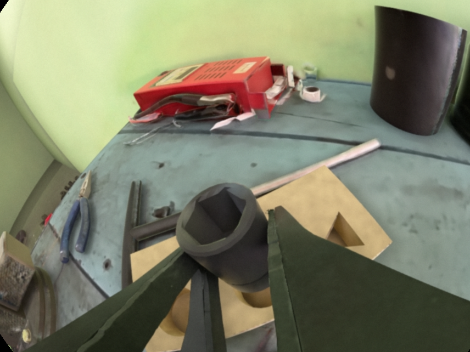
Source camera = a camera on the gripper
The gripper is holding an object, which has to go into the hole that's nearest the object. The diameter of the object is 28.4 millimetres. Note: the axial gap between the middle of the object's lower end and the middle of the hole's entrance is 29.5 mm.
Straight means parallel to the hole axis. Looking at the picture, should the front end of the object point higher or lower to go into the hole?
higher

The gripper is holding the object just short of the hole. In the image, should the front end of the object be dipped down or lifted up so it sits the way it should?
up

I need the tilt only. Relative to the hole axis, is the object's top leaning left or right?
left

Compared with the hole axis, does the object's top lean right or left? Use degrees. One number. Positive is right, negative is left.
-10

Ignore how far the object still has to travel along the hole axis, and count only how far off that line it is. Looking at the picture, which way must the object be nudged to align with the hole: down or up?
Down

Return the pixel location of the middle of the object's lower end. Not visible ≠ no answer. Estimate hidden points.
(253, 263)

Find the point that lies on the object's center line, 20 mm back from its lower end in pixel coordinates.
(235, 242)

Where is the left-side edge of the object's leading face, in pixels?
(224, 267)

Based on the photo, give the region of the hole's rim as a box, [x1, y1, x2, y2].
[231, 253, 290, 308]

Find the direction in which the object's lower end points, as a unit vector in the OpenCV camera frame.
[0.39, 0.72, 0.58]

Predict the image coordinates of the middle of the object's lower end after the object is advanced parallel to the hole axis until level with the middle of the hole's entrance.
(262, 276)
